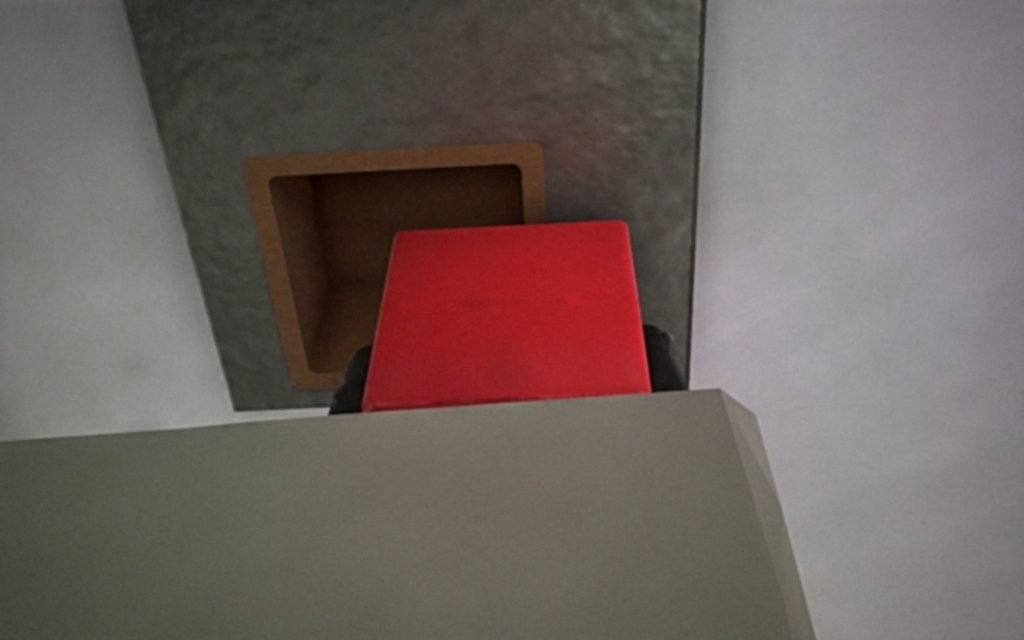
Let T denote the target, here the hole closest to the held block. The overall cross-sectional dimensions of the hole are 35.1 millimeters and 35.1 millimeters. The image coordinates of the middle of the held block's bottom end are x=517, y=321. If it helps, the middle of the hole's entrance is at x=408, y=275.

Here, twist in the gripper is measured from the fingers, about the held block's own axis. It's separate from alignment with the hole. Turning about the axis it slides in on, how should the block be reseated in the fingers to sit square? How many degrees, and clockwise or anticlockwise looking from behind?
2 degrees anticlockwise
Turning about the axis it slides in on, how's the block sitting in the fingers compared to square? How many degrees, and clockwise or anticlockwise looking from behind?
2 degrees clockwise
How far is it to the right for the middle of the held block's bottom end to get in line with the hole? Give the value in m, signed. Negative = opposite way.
-0.016
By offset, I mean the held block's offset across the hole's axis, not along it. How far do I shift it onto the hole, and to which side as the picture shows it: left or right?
16 mm to the left
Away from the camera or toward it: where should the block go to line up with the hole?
Toward it
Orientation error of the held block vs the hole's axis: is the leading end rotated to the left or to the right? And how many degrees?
right, 1°
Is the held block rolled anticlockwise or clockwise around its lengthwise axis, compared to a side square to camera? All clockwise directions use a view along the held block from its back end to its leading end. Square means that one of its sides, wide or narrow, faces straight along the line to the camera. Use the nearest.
anticlockwise
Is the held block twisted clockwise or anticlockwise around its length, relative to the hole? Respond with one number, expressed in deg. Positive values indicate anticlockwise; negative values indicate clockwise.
0
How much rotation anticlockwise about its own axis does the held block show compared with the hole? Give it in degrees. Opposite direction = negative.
0
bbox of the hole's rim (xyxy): [266, 162, 533, 373]
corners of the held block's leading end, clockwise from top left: x=393, y=231, x=627, y=219, x=628, y=401, x=419, y=410
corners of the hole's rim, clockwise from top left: x=266, y=176, x=520, y=162, x=533, y=363, x=309, y=373
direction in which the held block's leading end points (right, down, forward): [0.01, -0.58, 0.81]
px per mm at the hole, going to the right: 6.8
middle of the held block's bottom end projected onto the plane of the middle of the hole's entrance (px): x=517, y=289
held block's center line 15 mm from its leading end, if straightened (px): x=517, y=388
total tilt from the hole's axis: 1°
